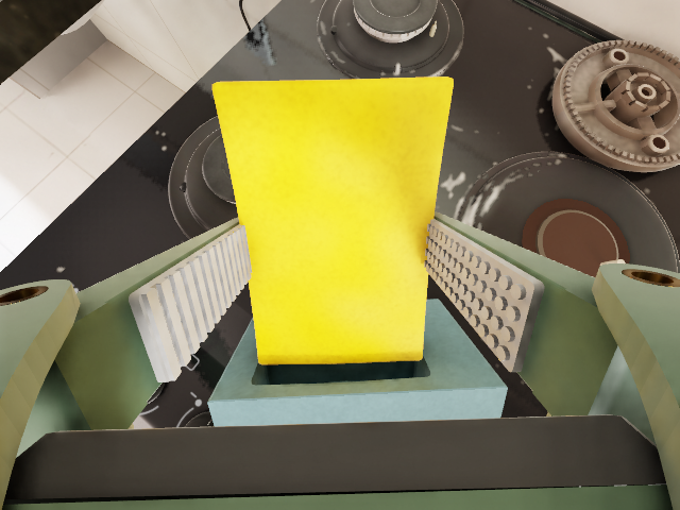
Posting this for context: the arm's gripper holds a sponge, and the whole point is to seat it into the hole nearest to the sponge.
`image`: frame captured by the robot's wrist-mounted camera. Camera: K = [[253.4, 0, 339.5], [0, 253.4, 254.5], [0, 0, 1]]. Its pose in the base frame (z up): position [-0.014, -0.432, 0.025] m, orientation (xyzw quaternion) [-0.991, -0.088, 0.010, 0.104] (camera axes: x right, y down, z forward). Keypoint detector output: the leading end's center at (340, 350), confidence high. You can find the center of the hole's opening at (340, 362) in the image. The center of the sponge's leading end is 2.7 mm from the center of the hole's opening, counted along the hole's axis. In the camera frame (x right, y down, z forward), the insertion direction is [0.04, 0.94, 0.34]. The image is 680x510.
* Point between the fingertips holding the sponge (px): (337, 236)
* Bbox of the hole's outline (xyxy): [248, 342, 433, 386]
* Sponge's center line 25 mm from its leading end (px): (339, 309)
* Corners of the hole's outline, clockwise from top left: (262, 349), (417, 342), (433, 377), (248, 386)
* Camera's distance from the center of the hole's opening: 13.9 cm
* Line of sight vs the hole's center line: 47.4°
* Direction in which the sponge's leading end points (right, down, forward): [0.02, 0.94, 0.34]
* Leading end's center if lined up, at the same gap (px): (340, 358)
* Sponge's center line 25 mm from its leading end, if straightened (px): (338, 309)
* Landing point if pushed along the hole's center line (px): (340, 355)
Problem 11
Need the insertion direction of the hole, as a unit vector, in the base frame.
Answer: [0.19, -0.83, -0.52]
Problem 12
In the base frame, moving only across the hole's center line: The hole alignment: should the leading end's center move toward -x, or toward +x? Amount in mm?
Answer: 1 mm +x
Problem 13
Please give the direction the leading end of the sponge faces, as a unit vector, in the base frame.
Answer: [0.17, -0.83, -0.53]
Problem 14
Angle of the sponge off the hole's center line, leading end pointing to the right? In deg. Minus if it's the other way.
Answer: -0.9
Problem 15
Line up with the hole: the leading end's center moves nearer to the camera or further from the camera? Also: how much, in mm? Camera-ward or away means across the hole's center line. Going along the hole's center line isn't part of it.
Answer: 5 mm nearer
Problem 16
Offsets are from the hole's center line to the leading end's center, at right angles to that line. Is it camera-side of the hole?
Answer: No.
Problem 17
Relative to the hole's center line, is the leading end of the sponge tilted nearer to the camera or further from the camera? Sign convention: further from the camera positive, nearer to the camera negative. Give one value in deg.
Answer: 0.4
